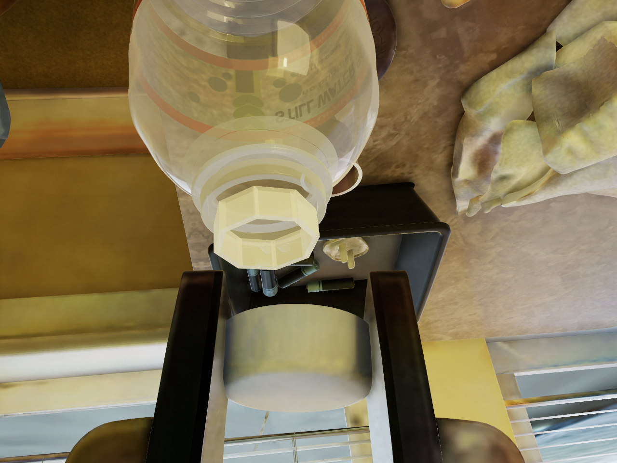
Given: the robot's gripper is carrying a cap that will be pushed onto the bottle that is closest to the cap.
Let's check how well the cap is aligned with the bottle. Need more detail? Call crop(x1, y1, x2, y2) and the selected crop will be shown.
crop(130, 110, 450, 430)
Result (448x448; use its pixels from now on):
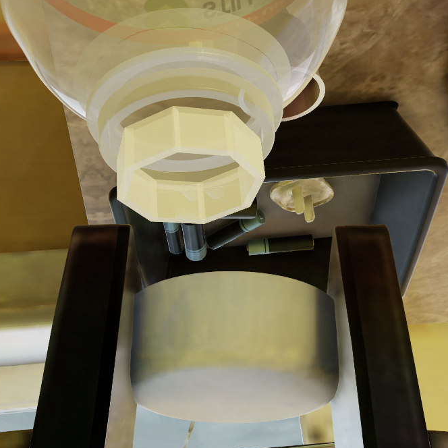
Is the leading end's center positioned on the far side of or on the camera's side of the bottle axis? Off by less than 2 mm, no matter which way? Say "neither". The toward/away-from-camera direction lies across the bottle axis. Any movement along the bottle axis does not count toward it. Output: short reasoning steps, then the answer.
Leading end at [232, 315], bottle at [191, 188]
Gap along the axis ≈ 23.4 mm
Pushed straight on, it lands at [218, 167]
Its miss has a component of 18.7 px towards the camera
Scale that way ≈ 3.57 px/mm
Offset = 18.7 / 3.57 = 5.2 mm
Answer: camera's side
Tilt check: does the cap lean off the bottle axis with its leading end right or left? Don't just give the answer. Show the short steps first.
Leading end at [232, 315]
10 mm back along its center line: [231, 390]
If it were straight, that would be at [239, 389]
The difference has a component of 7.5 px left
At about 7.99 px/mm, that's 7.5 / 7.99 = 0.9 mm
Its tail end leans asin(0.9 / 10) = 5° that way, so its leading end points right
Answer: right
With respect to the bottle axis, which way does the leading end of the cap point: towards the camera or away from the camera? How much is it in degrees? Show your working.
Leading end at [232, 315]
10 mm back along its center line: [231, 390]
If it were straight, that would be at [239, 389]
The difference has a component of 0.3 px away from the camera
At about 2.5 px/mm, that's 0.3 / 2.5 = 0.1 mm
Its tail end leans asin(0.1 / 10) = 1° that way, so its leading end points towards the camera
Answer: towards, 1 degree
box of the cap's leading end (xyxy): [124, 269, 339, 351]
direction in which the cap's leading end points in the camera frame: [0.00, -0.84, 0.54]
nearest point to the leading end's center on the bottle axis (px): [200, 333]
